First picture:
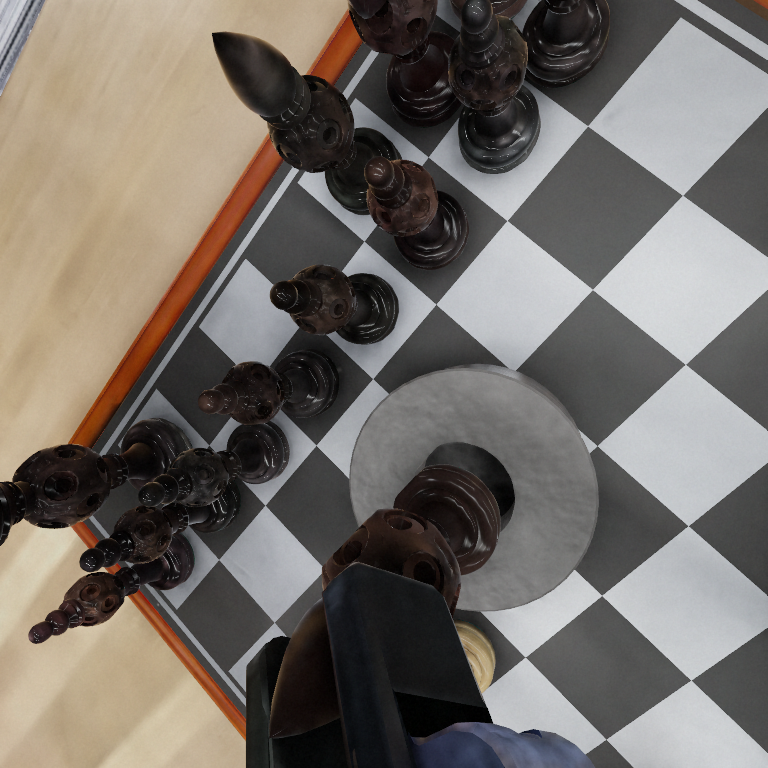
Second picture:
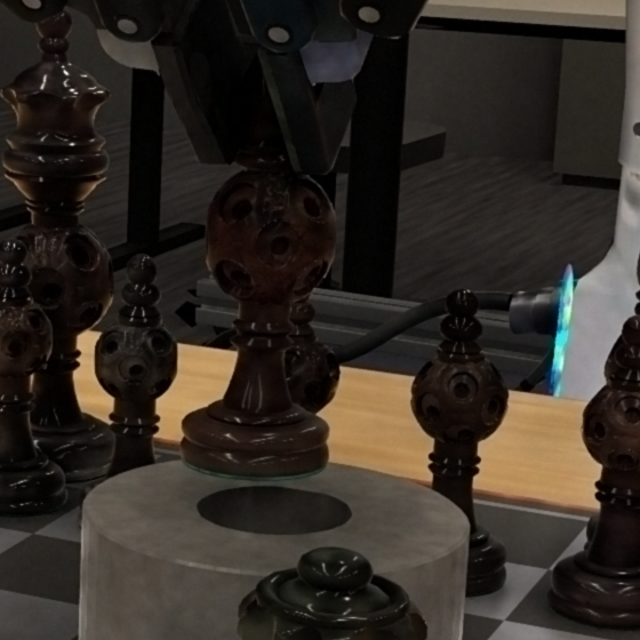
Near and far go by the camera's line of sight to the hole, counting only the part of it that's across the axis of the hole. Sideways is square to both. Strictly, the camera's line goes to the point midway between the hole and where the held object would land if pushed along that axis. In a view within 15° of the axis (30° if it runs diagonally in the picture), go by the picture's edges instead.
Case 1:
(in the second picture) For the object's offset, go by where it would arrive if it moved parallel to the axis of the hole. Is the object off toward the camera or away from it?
away
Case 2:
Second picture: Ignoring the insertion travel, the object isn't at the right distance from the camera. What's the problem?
It's too far from the camera.
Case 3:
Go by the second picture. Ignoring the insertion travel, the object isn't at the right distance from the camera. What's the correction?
Bring it closer to the camera.
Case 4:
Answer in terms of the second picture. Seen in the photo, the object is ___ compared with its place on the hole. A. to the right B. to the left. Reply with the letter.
B
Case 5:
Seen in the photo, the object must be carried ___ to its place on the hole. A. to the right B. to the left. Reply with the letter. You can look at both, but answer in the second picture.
A
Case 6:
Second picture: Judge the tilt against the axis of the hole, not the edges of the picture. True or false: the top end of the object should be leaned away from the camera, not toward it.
False
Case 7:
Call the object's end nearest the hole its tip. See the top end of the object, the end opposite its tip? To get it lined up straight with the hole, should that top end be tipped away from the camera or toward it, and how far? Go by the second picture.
Toward the camera, 4 degrees.
